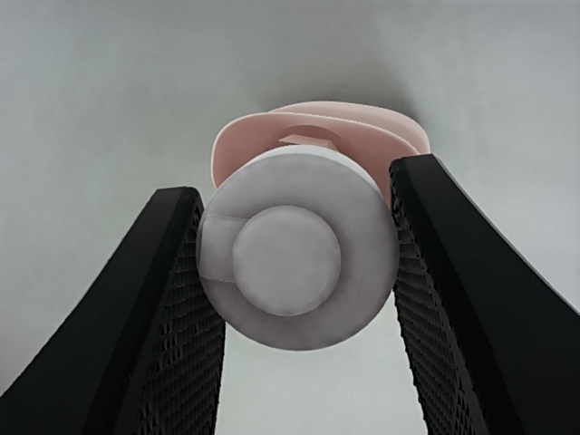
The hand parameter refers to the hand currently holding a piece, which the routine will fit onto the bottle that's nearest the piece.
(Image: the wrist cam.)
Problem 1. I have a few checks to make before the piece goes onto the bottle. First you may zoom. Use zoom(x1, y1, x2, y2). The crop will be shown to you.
zoom(100, 70, 420, 390)
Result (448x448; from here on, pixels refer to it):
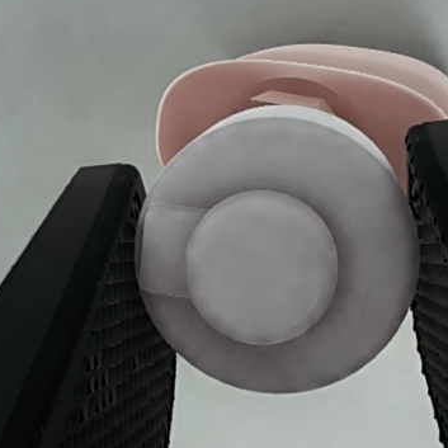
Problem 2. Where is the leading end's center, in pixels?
(283, 225)
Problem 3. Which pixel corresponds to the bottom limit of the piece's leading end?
(283, 340)
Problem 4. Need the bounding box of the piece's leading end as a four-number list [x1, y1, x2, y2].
[163, 103, 406, 340]
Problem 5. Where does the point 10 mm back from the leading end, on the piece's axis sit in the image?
(277, 250)
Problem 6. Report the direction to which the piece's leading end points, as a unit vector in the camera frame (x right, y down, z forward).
[0.08, -0.20, 0.98]
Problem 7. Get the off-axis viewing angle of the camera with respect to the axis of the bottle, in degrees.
16
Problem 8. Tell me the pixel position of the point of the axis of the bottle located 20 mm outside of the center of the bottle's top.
(229, 210)
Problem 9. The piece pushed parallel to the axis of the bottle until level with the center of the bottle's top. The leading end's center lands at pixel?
(313, 187)
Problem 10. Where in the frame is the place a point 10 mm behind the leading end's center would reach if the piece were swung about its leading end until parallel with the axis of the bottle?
(263, 252)
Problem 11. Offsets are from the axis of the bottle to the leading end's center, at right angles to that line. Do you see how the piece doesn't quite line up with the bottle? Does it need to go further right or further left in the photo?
It needs to go further left.
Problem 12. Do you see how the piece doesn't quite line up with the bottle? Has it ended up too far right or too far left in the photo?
It's ended up too far right.
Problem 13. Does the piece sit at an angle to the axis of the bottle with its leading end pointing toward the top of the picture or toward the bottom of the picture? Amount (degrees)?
1° down
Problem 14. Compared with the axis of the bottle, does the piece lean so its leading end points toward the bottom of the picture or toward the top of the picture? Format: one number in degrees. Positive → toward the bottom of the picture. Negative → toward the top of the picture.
1
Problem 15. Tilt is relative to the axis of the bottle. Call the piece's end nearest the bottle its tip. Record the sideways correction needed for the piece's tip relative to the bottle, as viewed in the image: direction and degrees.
Right, 8°
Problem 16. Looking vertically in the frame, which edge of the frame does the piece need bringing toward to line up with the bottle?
The top edge
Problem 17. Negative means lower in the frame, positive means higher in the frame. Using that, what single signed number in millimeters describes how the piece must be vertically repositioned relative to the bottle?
+1 mm
